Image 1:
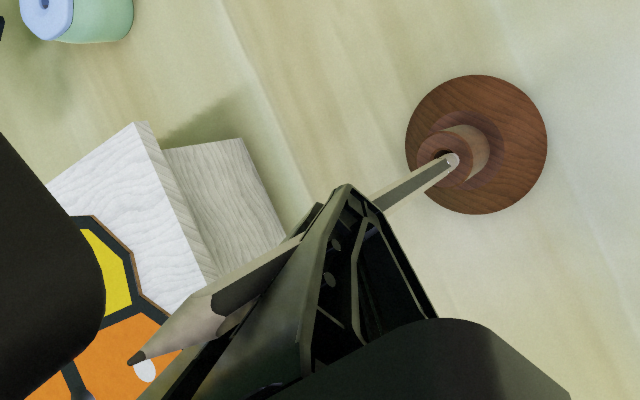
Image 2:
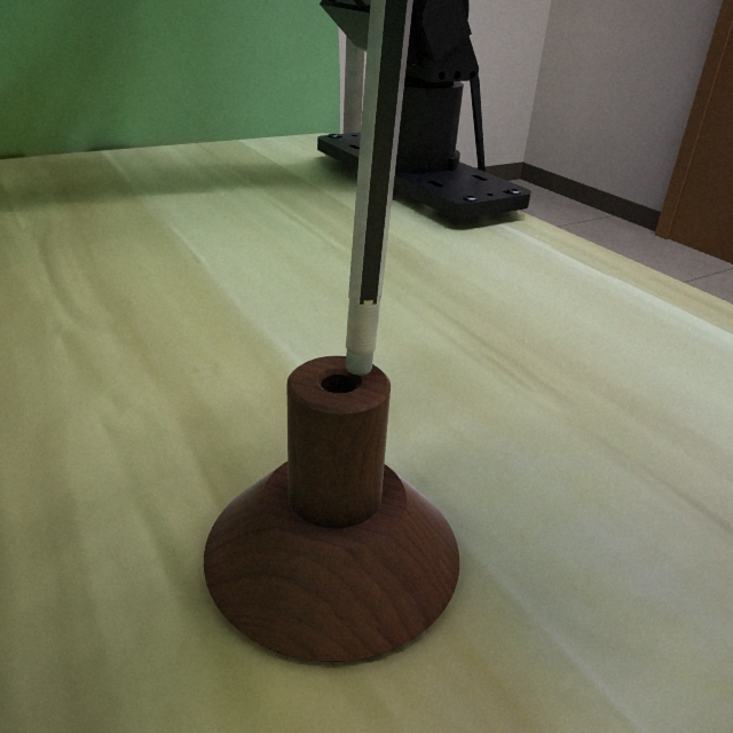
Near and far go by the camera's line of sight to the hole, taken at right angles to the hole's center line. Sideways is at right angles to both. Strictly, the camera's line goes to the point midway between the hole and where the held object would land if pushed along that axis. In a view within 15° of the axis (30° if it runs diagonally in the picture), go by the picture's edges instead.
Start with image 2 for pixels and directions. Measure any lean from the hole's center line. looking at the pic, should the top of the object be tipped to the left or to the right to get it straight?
left
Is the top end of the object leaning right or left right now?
Right
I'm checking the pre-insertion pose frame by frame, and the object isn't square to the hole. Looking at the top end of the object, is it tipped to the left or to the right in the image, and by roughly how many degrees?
To the right, about 2°
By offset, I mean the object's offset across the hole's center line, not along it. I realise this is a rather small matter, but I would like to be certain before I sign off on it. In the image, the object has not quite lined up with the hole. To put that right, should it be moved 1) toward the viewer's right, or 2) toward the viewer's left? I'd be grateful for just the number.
2
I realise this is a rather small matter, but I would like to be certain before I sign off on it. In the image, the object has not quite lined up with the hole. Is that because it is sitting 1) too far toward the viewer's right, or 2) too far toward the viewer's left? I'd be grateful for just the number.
1
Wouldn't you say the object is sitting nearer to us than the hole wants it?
No
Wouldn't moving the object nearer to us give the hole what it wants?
Yes
